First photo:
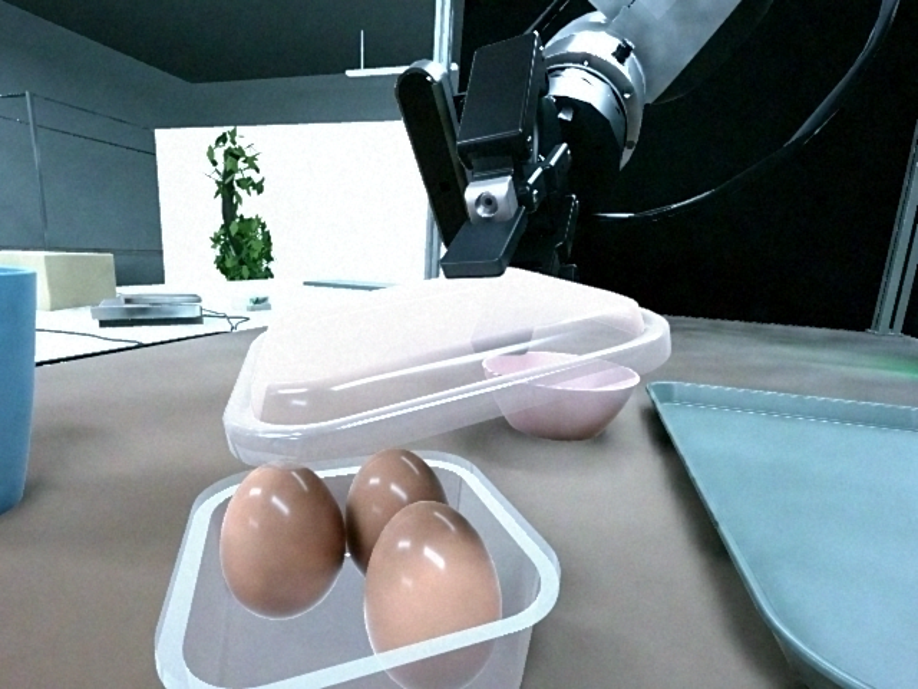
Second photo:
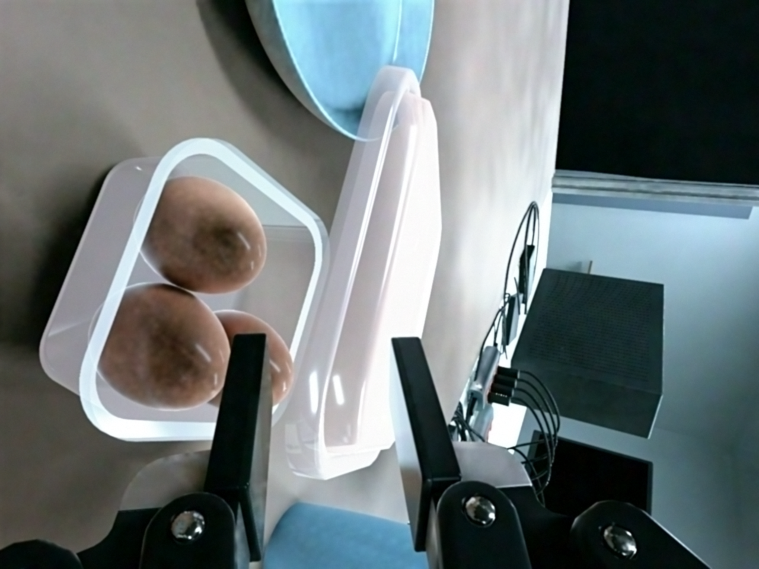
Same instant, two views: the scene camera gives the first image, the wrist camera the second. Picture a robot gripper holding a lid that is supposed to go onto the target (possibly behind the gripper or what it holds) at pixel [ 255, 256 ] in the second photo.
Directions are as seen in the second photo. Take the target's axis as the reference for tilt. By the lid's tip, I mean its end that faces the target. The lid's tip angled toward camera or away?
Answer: toward

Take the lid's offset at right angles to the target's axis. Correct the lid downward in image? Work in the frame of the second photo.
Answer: No

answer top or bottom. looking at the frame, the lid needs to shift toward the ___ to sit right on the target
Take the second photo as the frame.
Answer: top

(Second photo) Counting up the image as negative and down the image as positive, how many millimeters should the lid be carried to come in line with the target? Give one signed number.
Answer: -5.0 mm

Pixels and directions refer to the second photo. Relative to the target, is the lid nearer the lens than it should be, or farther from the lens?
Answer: Nearer
